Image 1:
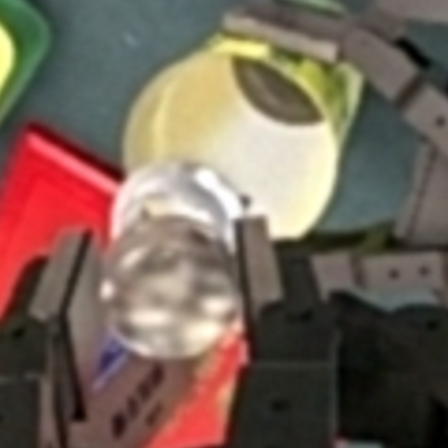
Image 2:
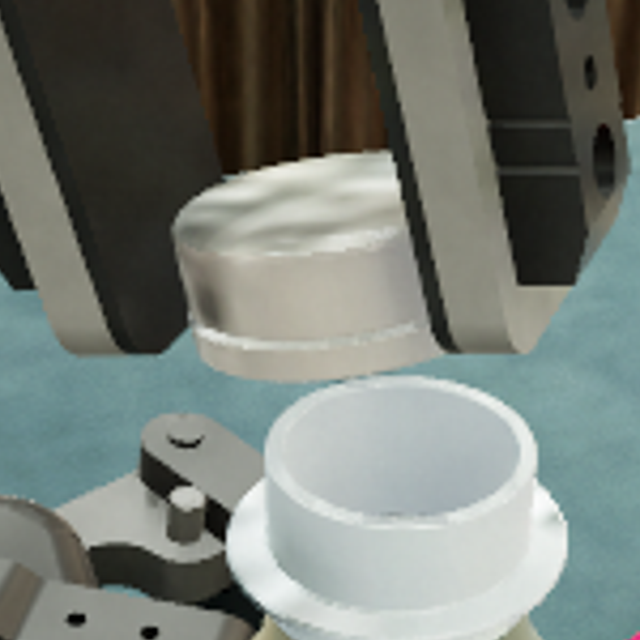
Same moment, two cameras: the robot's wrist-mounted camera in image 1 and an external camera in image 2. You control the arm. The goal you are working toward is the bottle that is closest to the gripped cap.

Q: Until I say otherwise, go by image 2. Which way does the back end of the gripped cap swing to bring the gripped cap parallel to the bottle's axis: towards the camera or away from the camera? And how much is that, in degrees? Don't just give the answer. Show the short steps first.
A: If it were straight, the gripped cap would be seen about 57° from end-on
It's seen about 70° from end-on
Its back end leans 70 - 57 = 13° away from the camera, so its leading end points towards the camera
So: towards, 13°
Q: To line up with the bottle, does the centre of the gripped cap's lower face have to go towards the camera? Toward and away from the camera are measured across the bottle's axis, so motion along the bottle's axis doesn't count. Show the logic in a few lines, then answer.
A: Image 2: leading end at (358, 320), bottle at (403, 445)
Image 1: leading end at (170, 272), bottle at (165, 244)
Let g be the gap along the axis, d the offset away from image 2's camera, and s the offset to the right in image 2
s ≈ -4.3 mm
In image 2 it looks 11.5 mm out along the axis: 0.8 g + 0.6 d + 0.01 s = 11.5
In image 1 it looks 4.4 mm across the axis (right is positive): 0.85 d - 0.53 s = 4.4
Solving: g = 12.6 mm, d = 2.5 mm
So: yes
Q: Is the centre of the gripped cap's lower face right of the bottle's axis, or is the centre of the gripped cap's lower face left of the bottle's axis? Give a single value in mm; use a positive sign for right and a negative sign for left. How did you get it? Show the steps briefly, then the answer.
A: Leading end at (358, 320), bottle at (403, 445)
Gap along the axis ≈ 12.6 mm
Pushed straight on, it lands at (356, 429)
Its miss has a component of 47.4 px left
Scale that way ≈ 10.99 px/mm
Offset = 47.4 / 10.99 = 4.3 mm
So: -4.3
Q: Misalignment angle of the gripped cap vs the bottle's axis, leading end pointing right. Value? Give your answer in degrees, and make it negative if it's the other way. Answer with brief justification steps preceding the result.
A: Leading end at (358, 320)
10 mm back along its center line: (336, 219)
If it were straight, that would be at (359, 228)
The difference has a component of 24.3 px left
At about 11.82 px/mm, that's 24.3 / 11.82 = 2.1 mm
Its back end leans asin(2.1 / 10) = 12° that way, so its leading end points right
So: 12
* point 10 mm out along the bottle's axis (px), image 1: (151, 262)
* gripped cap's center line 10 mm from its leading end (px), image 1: (169, 299)
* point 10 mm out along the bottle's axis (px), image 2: (406, 360)
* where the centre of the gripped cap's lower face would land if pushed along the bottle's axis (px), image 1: (186, 248)
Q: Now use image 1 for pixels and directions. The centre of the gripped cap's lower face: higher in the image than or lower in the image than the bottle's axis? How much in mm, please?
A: lower, 0.5 mm
